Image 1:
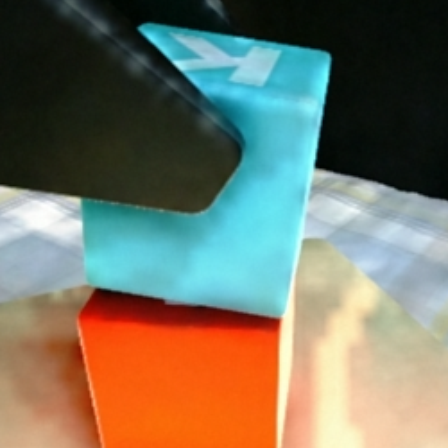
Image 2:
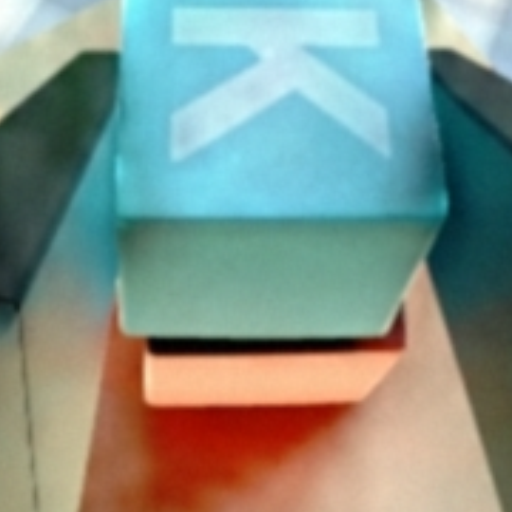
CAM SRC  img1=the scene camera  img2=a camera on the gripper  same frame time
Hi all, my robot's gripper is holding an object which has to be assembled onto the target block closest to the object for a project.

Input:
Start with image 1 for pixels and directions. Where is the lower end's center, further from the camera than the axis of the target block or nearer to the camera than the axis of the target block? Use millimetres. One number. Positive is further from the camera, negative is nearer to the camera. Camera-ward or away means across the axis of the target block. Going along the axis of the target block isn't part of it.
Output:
2.4

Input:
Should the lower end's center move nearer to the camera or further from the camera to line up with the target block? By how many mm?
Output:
2.4 mm nearer

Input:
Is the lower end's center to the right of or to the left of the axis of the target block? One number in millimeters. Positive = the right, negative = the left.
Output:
1.6

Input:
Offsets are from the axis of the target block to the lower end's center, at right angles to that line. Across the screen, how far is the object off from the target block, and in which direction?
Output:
1.6 mm to the right

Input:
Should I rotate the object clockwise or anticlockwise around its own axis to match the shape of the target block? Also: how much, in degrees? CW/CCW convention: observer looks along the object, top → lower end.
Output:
1° anticlockwise

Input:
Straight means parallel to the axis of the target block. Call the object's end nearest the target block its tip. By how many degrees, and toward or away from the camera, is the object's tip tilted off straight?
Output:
2 degrees, away from the camera.

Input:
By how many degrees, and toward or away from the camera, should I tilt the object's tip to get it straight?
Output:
2 degrees, toward the camera.

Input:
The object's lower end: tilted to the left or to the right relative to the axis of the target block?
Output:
Left

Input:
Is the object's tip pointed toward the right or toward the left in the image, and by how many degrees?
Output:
Toward the left, 6°

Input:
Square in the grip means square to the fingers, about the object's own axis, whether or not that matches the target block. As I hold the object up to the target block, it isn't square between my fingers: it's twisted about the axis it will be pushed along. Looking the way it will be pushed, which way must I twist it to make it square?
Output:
Counterclockwise

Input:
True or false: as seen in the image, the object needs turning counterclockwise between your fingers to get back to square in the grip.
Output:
True

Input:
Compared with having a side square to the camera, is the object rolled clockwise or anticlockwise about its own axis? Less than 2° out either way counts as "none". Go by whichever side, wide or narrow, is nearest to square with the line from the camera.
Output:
Clockwise
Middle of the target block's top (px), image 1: [197, 270]
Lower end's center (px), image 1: [206, 254]
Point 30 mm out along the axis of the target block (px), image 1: [184, 75]
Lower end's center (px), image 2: [252, 220]
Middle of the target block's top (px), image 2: [274, 232]
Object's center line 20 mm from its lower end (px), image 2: [268, 131]
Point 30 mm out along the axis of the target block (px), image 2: [307, 122]
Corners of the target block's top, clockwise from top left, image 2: [145, 117], [389, 114], [412, 350], [145, 358]
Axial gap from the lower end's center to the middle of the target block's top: 1.5 mm
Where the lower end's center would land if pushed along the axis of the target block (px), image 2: [251, 224]
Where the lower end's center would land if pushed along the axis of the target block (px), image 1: [206, 262]

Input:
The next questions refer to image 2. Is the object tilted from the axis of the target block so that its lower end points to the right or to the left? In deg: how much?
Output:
1° right
